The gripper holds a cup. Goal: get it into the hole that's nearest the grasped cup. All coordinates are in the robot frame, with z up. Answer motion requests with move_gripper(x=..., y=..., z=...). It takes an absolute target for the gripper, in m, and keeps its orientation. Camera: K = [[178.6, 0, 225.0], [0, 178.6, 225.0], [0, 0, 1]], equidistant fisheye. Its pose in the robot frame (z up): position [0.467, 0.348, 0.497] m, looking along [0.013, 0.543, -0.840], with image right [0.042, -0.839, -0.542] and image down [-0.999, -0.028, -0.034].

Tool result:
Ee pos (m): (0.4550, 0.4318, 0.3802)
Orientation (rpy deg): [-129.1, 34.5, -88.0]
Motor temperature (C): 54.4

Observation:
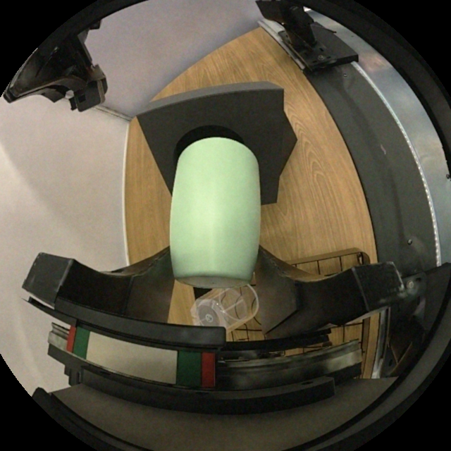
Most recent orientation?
[-129.1, 34.5, -88.0]
